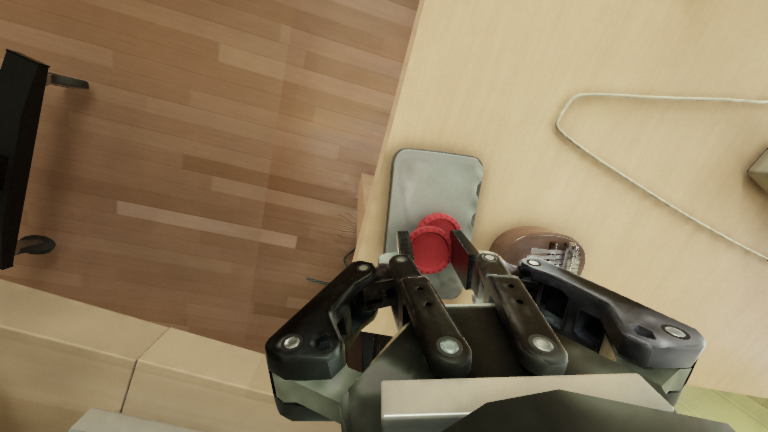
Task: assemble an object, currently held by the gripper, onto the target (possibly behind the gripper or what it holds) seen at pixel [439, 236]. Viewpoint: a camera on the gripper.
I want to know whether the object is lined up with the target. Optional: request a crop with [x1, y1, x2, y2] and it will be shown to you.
[370, 200, 510, 340]
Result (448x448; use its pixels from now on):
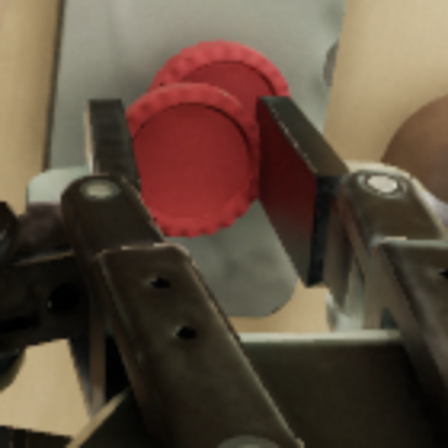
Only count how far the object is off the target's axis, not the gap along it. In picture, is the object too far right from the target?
No
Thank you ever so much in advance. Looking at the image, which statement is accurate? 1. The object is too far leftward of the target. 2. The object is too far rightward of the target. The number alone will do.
1
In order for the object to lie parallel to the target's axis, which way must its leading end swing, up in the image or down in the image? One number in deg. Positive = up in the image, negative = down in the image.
+5
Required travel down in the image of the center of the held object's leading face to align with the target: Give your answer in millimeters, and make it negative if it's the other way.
-5.9
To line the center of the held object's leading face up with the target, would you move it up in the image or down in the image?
up
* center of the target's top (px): [222, 118]
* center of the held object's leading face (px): [184, 155]
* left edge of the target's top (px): [149, 120]
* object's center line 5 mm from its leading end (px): [188, 162]
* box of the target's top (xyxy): [149, 46, 293, 186]
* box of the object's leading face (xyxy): [108, 81, 259, 226]
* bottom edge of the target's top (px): [218, 186]
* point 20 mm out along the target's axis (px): [253, 152]
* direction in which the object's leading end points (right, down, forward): [-0.01, -0.18, 0.98]
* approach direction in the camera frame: [-0.09, -0.25, 0.96]
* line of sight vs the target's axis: 26°
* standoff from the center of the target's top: 5.9 mm
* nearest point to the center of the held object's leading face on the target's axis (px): [230, 127]
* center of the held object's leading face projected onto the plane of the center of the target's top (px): [177, 145]
